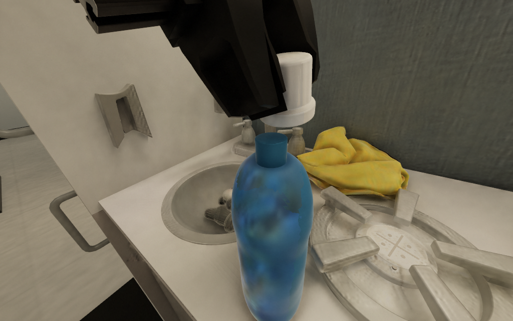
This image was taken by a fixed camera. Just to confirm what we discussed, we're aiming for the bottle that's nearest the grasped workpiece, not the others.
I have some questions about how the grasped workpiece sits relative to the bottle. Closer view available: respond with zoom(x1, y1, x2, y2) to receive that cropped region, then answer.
zoom(240, 30, 370, 160)
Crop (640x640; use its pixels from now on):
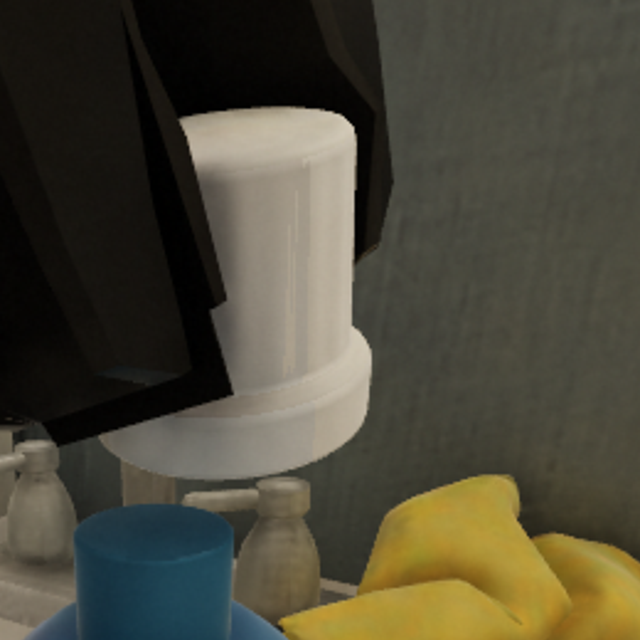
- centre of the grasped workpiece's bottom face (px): [227, 414]
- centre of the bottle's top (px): [152, 528]
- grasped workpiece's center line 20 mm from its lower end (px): [223, 183]
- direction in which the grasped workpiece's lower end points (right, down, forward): [0.13, 0.75, 0.65]
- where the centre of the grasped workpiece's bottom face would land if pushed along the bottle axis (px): [223, 506]
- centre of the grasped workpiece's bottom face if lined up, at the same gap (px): [152, 432]
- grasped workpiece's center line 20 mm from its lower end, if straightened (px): [236, 175]
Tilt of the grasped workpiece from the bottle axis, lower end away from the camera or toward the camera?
away
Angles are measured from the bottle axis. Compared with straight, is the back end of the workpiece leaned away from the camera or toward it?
Toward the camera
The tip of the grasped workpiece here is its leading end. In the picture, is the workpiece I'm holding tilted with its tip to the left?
No
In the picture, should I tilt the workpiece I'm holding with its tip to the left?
Yes
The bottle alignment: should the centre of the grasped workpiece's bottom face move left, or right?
left
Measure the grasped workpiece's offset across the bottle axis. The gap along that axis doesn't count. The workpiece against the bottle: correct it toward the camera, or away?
toward the camera
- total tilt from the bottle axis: 13°
